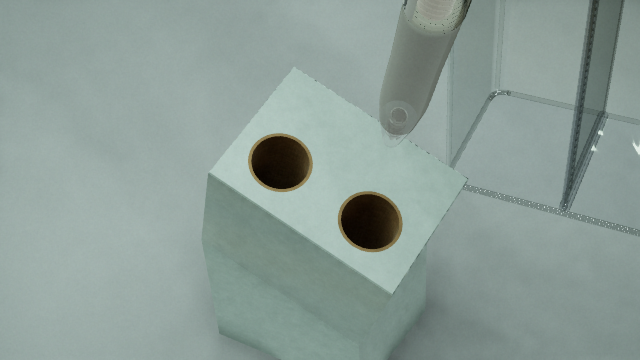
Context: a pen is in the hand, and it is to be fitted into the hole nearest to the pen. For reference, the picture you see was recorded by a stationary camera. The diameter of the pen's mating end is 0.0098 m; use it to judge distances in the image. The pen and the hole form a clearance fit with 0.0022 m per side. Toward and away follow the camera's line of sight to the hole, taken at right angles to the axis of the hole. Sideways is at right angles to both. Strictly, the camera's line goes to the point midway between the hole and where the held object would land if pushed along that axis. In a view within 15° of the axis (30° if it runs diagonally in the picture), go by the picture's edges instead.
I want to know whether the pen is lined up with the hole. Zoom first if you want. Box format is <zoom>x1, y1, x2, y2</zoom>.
<zoom>260, 40, 530, 310</zoom>
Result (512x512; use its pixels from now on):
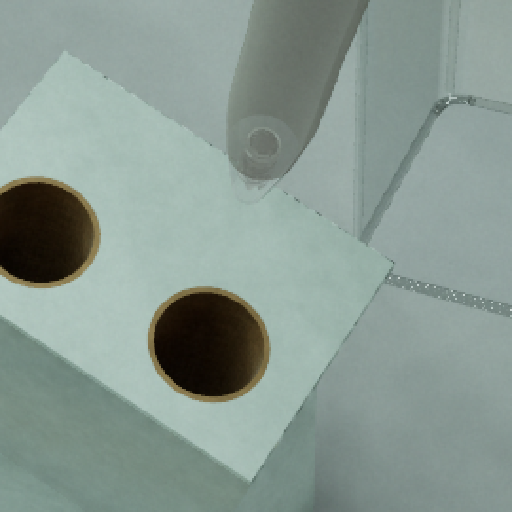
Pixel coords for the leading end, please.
(247, 191)
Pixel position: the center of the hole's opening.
(209, 343)
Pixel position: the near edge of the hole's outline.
(186, 390)
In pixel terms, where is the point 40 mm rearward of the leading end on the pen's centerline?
(302, 26)
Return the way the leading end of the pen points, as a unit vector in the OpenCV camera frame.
[-0.06, 0.35, 0.93]
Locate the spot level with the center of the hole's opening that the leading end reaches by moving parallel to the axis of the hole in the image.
(201, 292)
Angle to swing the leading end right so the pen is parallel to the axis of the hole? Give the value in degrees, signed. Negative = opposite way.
-3
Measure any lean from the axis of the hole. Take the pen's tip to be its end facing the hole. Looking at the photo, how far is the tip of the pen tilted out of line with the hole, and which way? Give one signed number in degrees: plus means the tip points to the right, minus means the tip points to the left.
3°
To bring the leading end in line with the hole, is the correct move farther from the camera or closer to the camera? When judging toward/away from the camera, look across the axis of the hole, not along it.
closer
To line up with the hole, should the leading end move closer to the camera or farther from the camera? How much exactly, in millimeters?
closer, 6 mm
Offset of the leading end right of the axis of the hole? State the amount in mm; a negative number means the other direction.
-4
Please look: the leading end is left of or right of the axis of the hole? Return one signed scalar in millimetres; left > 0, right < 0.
4
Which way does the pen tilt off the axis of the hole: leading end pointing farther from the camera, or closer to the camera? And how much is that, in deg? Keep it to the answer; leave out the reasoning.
farther, 5°
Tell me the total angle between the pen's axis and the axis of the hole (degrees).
6°
